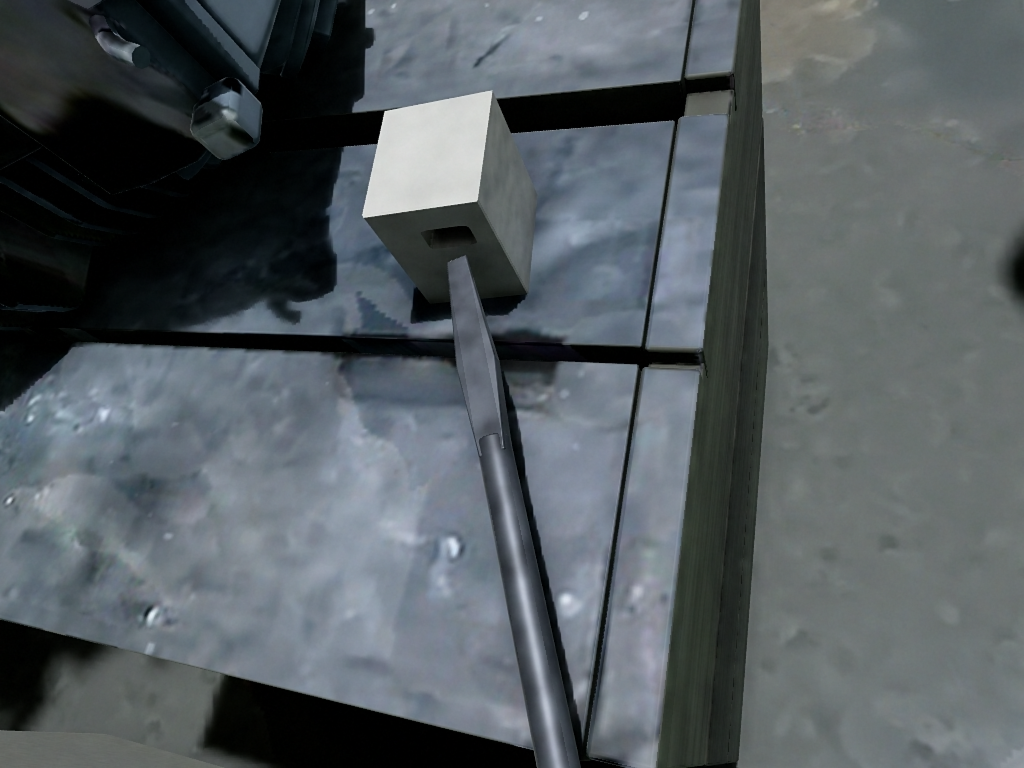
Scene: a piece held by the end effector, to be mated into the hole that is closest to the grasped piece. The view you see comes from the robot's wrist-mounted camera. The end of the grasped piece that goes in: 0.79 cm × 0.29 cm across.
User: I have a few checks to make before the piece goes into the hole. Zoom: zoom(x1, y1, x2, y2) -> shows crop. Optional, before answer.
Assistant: zoom(410, 210, 560, 360)
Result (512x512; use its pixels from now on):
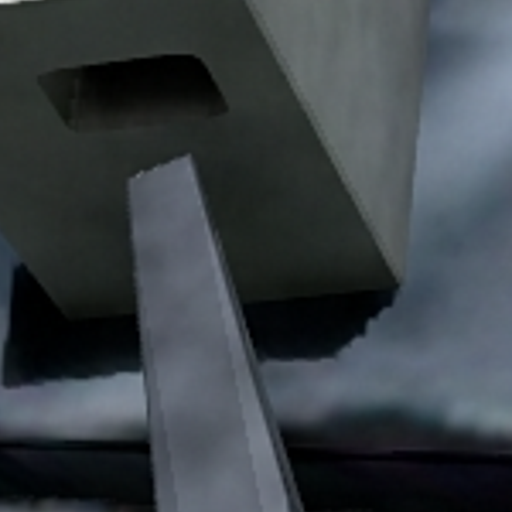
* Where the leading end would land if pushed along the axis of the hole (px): [166, 119]
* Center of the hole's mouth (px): [133, 94]
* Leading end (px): [159, 168]
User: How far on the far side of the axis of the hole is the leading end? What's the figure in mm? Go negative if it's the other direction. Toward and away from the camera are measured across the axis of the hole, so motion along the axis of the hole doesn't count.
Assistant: 2.2
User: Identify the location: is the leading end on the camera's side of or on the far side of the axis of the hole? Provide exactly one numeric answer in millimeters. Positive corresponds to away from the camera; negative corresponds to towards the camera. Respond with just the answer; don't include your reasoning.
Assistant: 2.2
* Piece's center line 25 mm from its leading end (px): [219, 466]
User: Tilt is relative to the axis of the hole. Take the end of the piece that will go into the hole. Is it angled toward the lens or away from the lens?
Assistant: Away from the lens
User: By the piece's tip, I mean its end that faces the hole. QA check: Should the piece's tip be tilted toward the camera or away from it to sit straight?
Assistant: The tip should be tilted 8° toward the camera.
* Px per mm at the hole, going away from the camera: 8.7
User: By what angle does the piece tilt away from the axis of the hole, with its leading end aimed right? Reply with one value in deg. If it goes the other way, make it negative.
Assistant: -15
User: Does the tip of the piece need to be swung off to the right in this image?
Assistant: Yes.
